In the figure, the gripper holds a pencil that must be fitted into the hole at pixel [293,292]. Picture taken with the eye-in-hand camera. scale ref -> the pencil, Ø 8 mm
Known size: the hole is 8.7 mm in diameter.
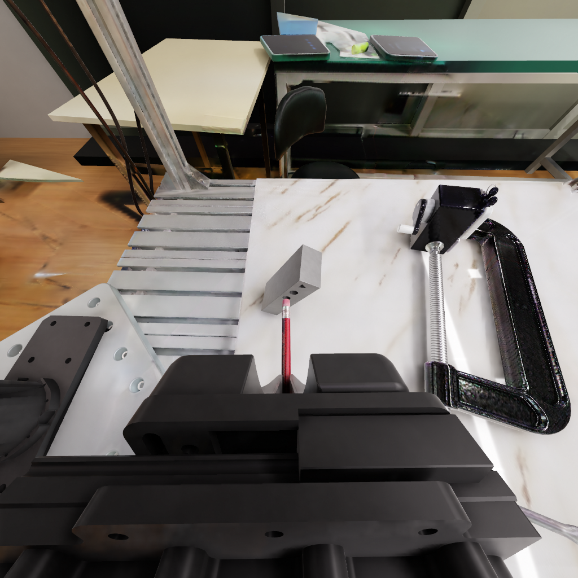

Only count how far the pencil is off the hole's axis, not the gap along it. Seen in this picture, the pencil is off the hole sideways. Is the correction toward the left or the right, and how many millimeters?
Toward the right, 6 mm

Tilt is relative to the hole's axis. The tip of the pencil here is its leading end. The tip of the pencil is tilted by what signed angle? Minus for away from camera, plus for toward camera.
-3°

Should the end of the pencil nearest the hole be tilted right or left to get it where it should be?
right

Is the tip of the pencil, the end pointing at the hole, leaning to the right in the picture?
No

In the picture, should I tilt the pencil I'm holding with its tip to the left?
No
